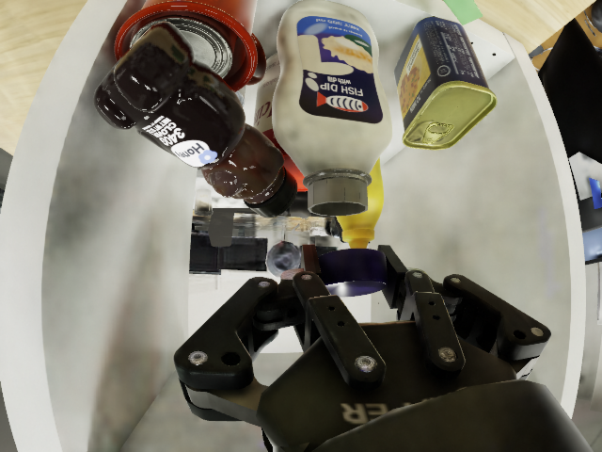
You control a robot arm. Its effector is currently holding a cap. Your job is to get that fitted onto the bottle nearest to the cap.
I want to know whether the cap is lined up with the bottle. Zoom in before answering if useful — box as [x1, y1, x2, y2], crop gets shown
[240, 160, 400, 320]
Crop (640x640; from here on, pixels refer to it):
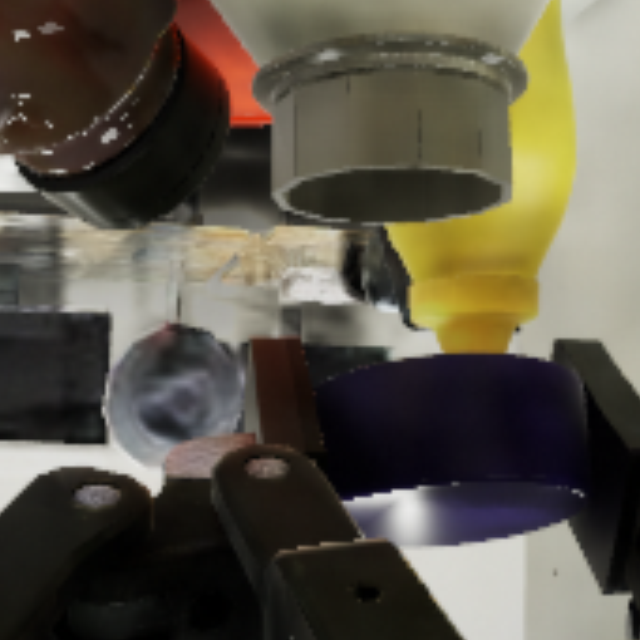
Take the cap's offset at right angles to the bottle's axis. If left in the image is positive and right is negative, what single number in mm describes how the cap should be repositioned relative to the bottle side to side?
+5.9 mm
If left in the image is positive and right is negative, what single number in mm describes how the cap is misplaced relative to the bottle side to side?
-5.9 mm
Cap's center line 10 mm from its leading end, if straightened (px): (438, 473)
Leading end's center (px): (438, 401)
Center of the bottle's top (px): (393, 198)
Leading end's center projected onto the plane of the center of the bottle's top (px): (433, 196)
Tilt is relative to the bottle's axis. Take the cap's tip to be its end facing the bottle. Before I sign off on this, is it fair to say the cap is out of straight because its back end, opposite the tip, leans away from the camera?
No
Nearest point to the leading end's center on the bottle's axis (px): (396, 402)
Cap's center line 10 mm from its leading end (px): (442, 470)
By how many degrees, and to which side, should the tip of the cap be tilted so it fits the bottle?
3° to the right
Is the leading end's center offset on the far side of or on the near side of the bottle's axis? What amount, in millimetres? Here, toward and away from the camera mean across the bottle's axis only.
Can't tell exactly from this view: probably between 5.0 mm to the near side and 5.0 mm to the far side. I'd look again from closer, or from another side.
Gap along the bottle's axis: 29.4 mm
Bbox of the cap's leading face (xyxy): [294, 347, 582, 444]
